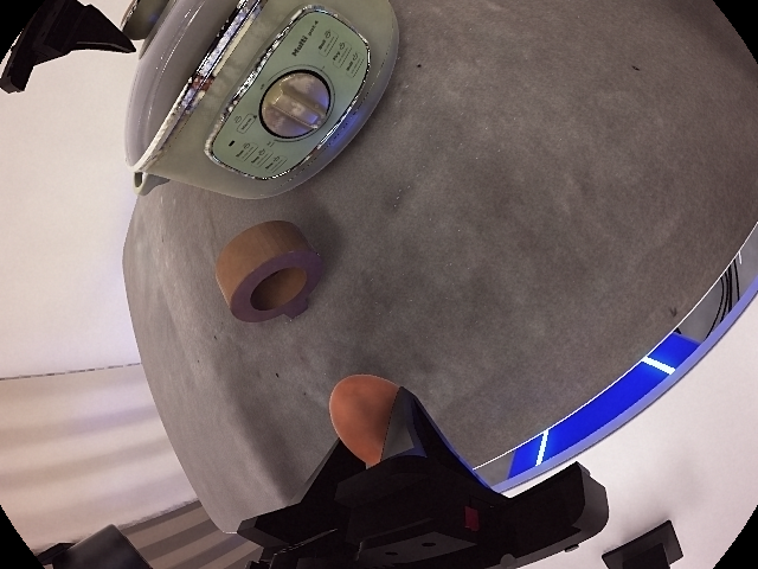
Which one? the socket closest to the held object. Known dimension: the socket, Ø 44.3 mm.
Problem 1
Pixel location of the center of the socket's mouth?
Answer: (279, 290)
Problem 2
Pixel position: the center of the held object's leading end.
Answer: (338, 383)
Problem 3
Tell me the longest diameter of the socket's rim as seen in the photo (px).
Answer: 63 px
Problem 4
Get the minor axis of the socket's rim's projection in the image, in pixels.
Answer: 32 px
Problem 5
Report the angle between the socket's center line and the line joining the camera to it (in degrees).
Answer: 60 deg
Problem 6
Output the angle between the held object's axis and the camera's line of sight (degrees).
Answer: 80 deg
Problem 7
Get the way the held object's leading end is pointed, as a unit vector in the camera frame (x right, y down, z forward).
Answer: [-0.72, -0.62, 0.30]
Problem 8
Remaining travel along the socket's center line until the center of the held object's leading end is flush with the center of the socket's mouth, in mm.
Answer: 79.2 mm
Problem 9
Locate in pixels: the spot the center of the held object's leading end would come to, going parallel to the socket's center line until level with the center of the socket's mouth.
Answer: (270, 276)
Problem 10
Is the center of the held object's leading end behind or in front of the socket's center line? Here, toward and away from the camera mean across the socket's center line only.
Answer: in front
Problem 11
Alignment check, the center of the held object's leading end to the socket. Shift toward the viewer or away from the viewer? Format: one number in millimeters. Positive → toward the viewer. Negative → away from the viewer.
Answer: -19.8
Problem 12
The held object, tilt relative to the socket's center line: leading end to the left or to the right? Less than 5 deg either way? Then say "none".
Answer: left
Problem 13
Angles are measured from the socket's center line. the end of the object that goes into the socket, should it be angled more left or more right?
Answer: right
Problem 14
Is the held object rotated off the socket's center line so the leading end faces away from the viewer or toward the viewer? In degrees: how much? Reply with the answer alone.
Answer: away, 1 deg
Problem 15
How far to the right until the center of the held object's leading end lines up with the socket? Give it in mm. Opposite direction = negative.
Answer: 0.3
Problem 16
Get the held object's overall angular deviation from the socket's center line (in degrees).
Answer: 10 deg
